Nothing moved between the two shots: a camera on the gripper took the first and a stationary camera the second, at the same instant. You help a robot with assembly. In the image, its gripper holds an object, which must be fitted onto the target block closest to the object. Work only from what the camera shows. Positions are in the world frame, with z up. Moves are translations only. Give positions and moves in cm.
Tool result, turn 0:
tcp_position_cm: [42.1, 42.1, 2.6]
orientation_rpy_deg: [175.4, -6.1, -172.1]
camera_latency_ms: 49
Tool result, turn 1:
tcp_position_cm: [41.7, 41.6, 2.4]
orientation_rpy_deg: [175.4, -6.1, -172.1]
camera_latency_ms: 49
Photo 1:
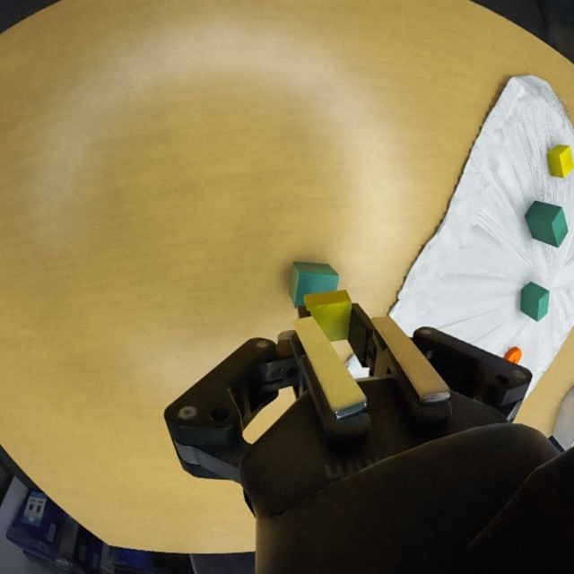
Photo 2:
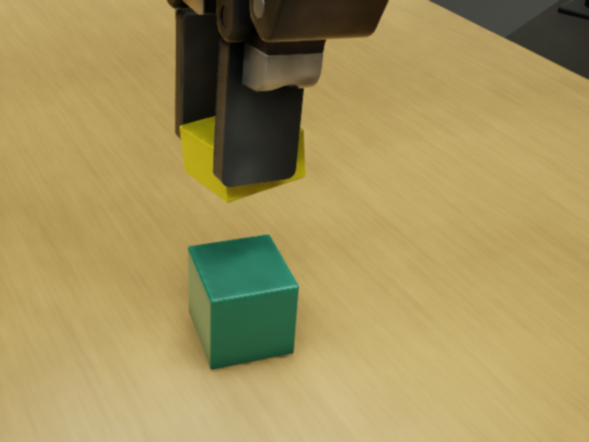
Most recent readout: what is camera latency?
49 ms

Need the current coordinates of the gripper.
[41.7, 41.6, 2.4]
